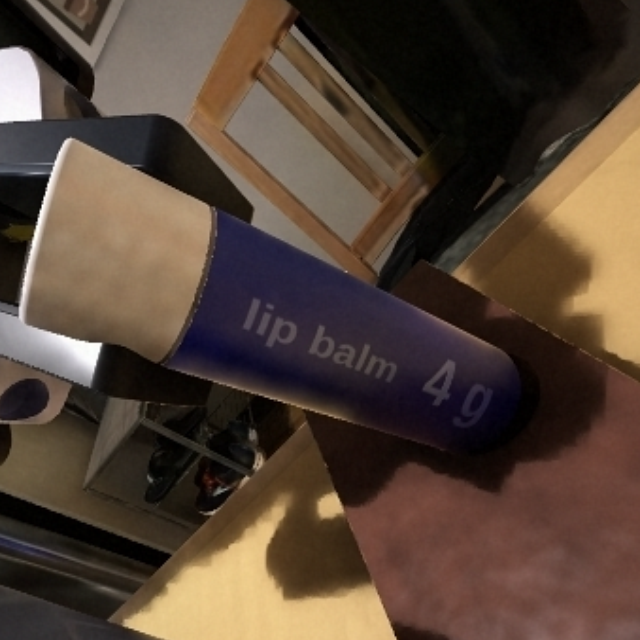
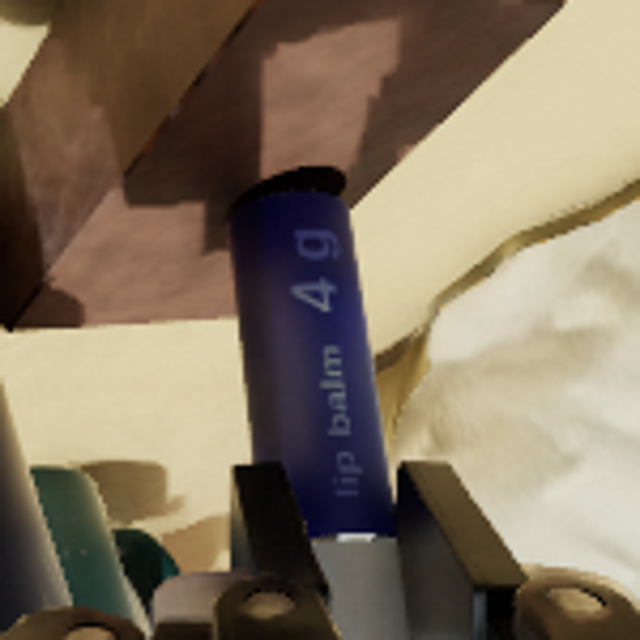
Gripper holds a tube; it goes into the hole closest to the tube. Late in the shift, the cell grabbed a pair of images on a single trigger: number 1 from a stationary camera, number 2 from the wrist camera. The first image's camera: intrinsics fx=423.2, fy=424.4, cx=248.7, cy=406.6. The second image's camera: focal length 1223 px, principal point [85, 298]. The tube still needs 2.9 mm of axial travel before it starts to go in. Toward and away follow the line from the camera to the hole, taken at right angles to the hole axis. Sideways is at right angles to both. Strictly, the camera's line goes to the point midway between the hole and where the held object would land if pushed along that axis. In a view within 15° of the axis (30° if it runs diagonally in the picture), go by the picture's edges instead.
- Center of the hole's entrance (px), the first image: [476, 403]
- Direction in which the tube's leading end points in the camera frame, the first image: [0.86, 0.24, 0.44]
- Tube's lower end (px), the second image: [288, 217]
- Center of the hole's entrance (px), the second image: [285, 201]
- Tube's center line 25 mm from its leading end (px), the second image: [307, 368]
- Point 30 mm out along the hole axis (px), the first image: [361, 306]
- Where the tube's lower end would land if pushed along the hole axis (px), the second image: [281, 202]
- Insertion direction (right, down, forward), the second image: [-0.28, -0.87, 0.41]
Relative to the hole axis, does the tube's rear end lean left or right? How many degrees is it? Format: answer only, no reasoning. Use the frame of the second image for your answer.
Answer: 13 degrees left
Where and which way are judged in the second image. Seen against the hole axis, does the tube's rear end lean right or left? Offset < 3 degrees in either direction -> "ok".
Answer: Left
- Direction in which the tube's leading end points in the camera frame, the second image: [-0.05, -0.91, 0.40]
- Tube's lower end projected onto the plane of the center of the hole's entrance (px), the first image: [474, 405]
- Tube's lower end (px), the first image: [464, 398]
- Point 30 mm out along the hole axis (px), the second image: [355, 372]
